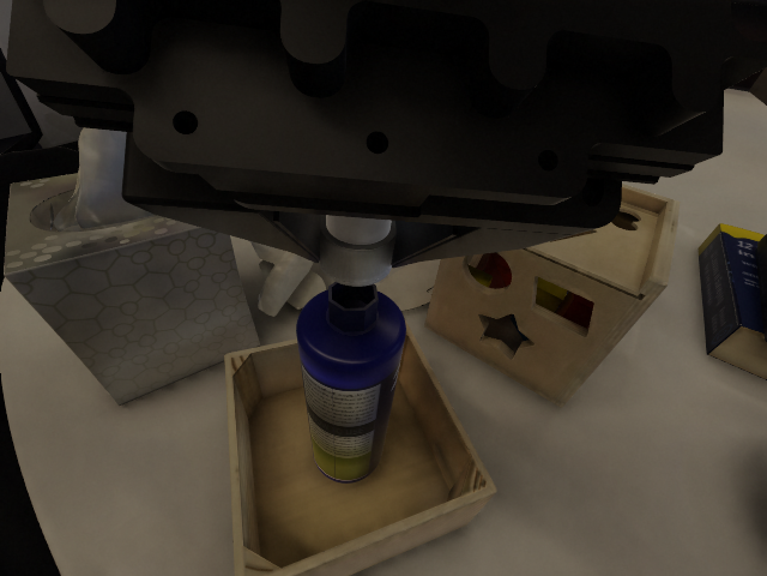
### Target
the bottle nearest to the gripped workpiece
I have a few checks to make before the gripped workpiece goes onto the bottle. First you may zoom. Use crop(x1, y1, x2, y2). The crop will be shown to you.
crop(240, 170, 430, 360)
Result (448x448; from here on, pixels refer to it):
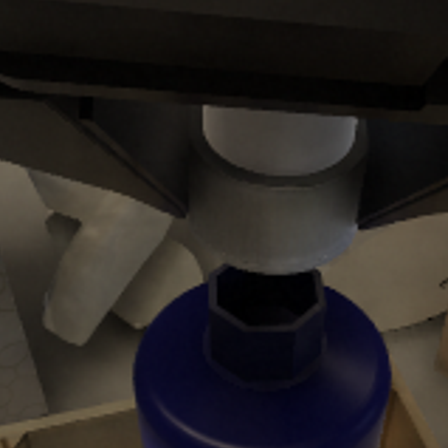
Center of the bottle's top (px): (266, 289)
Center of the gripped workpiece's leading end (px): (273, 211)
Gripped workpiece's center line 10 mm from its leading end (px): (276, 162)
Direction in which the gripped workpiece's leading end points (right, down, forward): [-0.11, 0.67, 0.73]
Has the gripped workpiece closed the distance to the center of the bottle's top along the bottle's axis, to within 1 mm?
No
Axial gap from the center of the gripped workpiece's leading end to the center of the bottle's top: 20 mm
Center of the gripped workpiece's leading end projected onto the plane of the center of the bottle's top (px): (269, 300)
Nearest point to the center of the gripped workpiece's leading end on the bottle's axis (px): (269, 199)
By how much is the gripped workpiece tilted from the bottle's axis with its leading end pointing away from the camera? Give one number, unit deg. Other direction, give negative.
5
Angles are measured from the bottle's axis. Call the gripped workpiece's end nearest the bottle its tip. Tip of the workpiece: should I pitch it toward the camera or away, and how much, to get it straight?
Toward, 5°
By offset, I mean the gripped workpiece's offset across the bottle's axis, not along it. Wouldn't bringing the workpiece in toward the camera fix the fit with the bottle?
No
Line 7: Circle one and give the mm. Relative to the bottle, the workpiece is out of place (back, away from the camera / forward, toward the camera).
Forward, toward the camera, 3 mm
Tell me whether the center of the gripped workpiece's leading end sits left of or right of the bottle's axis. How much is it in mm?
1 mm right
